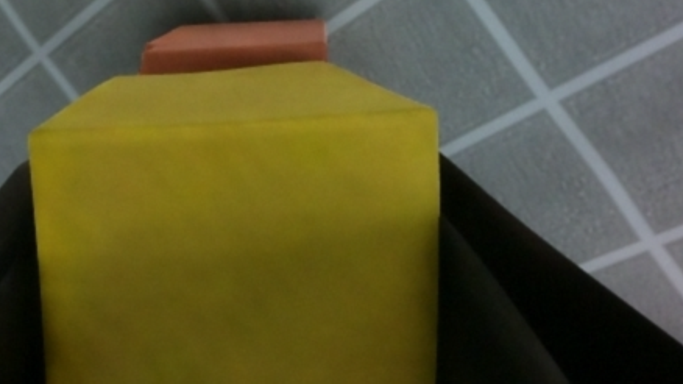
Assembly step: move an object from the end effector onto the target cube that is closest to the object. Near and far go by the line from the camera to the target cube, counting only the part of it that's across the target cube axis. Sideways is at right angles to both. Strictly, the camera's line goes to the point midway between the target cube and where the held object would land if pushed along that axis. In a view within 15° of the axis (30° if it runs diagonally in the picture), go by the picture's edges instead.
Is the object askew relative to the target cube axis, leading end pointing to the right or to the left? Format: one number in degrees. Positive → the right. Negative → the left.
-8.6
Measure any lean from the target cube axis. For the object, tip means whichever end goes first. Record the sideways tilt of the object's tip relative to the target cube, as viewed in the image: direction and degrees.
Left, 8.6°
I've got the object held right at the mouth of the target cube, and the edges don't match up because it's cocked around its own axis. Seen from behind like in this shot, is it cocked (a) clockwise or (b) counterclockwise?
a
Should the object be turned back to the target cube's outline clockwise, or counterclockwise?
counterclockwise
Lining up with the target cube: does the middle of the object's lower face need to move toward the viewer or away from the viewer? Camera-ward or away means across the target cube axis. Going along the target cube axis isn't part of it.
Toward
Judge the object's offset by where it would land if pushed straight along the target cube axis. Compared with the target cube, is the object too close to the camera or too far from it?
Too far
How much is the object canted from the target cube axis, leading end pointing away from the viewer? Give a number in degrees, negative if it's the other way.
+12.1
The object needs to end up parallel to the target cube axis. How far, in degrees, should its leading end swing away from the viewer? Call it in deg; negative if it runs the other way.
-12.1
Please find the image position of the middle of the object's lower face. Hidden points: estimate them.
(222, 174)
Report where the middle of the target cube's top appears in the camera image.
(227, 145)
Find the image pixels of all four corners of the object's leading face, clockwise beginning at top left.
(112, 70), (325, 60), (332, 277), (125, 282)
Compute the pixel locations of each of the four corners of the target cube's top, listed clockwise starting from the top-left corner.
(120, 52), (327, 41), (338, 242), (144, 230)
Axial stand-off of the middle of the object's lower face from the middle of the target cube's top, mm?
7 mm
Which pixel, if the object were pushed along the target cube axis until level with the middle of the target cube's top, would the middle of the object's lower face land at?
(230, 156)
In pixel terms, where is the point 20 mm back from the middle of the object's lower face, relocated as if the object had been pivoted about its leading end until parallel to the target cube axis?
(189, 251)
